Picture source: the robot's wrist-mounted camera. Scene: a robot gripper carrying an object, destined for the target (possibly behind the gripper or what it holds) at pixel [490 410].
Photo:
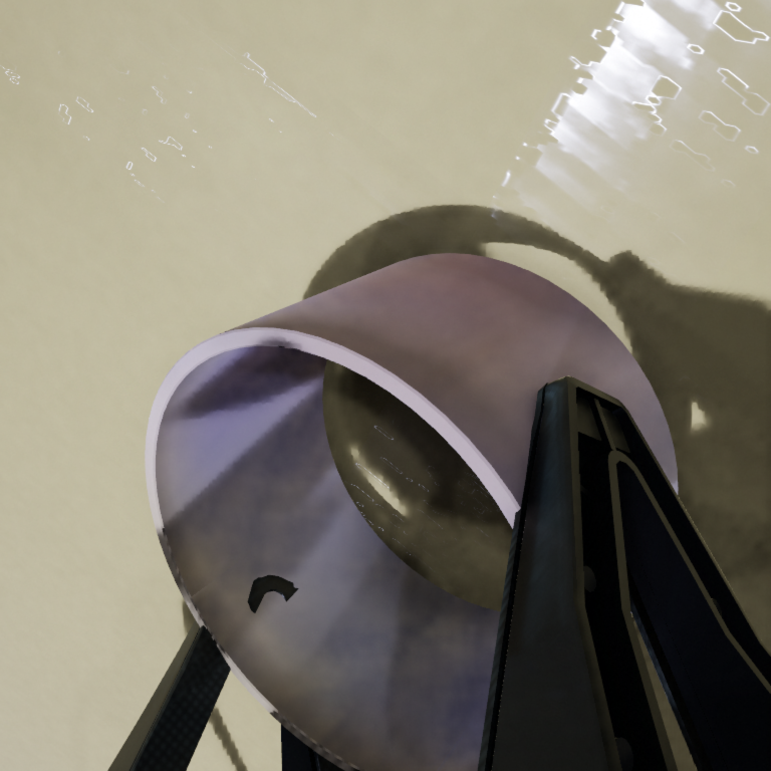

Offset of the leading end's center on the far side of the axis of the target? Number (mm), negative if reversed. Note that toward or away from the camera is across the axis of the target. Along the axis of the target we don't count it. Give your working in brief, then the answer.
Leading end at (469, 451), target at (490, 410)
Gap along the axis ≈ 16.2 mm
Pushed straight on, it lands at (485, 416)
Its miss has a component of 6.9 px farther from the camera
Scale that way ≈ 3.9 px/mm
Offset = 6.9 / 3.9 = 1.8 mm
Answer: 1.8
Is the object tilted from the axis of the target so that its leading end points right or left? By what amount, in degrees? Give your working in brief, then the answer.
Leading end at (469, 451)
30 mm back along its center line: (385, 524)
If it were straight, that would be at (428, 539)
The difference has a component of 45.6 px left
At about 5.86 px/mm, that's 45.6 / 5.86 = 7.8 mm
Its rear end leans asin(7.8 / 30) = 15° that way, so its leading end points right
Answer: right, 15°
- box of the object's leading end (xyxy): [315, 253, 677, 624]
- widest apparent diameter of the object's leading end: 412 px
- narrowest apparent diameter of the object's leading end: 317 px
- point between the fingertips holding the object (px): (385, 496)
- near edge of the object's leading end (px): (544, 277)
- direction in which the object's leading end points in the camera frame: [0.57, -0.35, 0.74]
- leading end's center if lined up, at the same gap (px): (474, 446)
